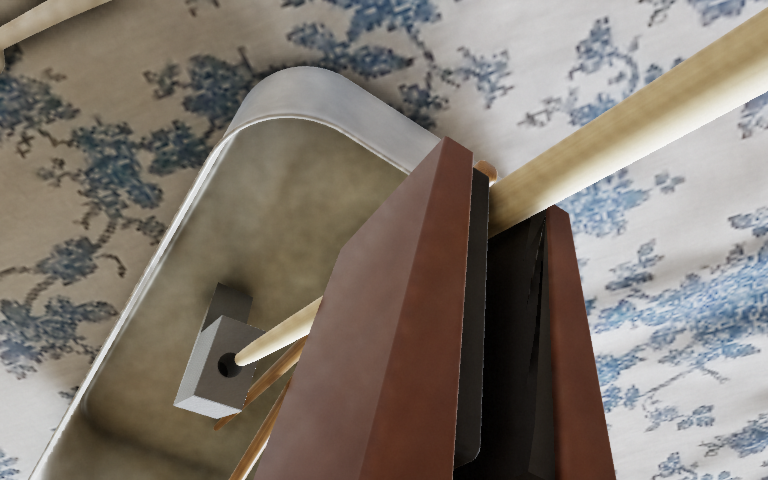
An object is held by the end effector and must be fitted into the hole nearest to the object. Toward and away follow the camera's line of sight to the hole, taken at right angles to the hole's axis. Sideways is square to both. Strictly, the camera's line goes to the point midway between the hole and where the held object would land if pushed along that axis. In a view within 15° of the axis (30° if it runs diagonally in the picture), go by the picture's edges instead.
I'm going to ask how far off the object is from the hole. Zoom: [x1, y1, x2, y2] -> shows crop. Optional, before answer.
[170, 310, 270, 410]
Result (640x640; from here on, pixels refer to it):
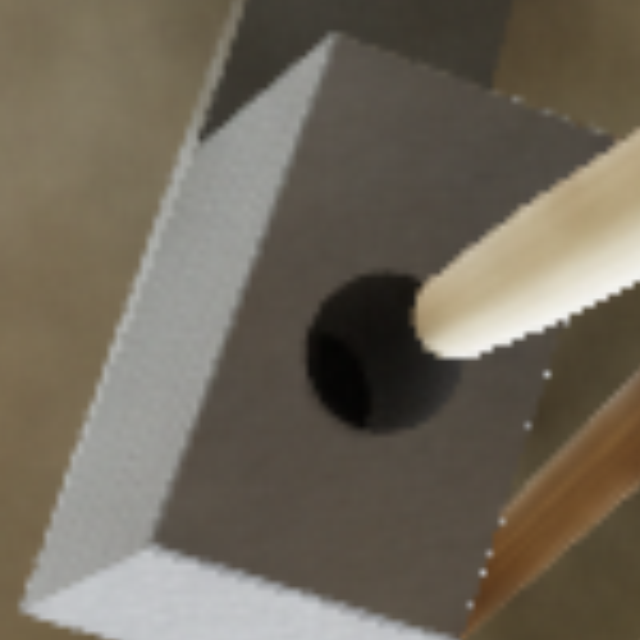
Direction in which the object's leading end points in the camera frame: [-0.47, 0.33, 0.82]
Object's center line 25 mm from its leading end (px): [620, 218]
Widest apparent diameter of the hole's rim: 163 px
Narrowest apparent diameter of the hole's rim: 158 px
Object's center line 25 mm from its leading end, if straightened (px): [631, 219]
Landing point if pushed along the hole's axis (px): [330, 385]
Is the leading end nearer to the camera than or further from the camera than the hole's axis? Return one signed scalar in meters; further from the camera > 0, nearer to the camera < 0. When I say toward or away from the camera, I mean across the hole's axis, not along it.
-0.0032
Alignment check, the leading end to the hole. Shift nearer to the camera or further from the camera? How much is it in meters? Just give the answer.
Further, 0.0032 m
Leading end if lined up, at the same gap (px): [509, 283]
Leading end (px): [450, 319]
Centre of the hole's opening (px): [385, 352]
